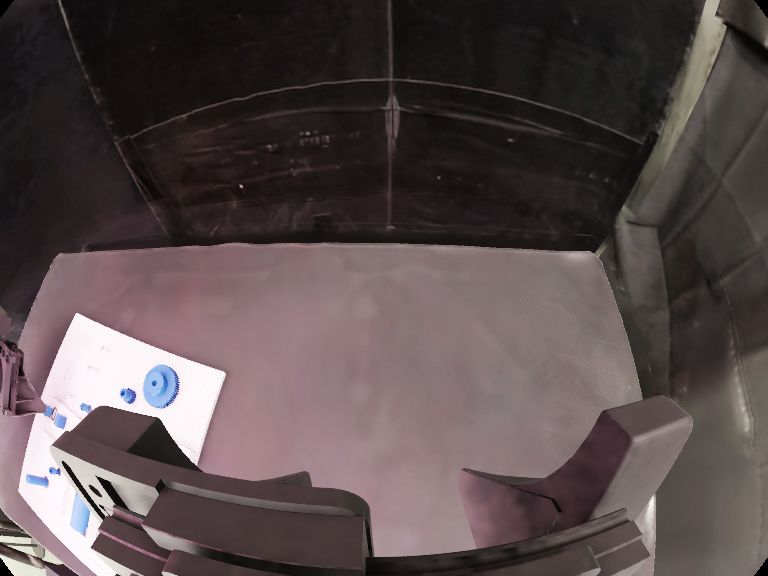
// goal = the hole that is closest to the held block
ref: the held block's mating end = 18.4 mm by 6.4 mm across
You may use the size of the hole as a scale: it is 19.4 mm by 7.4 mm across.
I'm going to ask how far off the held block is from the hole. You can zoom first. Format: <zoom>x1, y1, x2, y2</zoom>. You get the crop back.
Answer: <zoom>20, 360, 120, 460</zoom>
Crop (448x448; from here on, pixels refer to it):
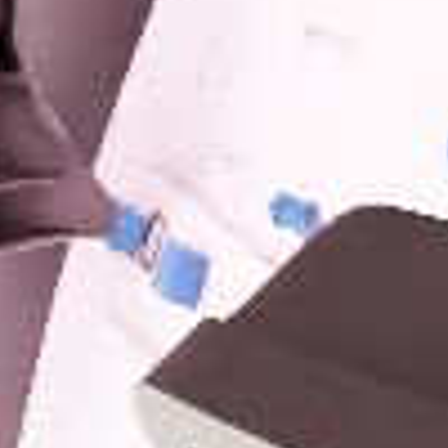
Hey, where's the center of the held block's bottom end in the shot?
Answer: (139, 237)
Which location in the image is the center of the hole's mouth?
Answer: (152, 241)
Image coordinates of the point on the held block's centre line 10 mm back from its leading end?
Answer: (122, 227)
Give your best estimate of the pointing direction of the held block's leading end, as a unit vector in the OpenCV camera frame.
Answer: [-0.02, 0.64, 0.77]
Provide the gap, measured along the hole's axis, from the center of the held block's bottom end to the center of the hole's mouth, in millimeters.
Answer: 3.3 mm
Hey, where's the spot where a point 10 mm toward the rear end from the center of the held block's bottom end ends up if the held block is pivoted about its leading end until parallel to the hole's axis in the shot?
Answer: (121, 230)
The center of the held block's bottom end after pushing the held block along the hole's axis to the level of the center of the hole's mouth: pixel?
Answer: (145, 240)
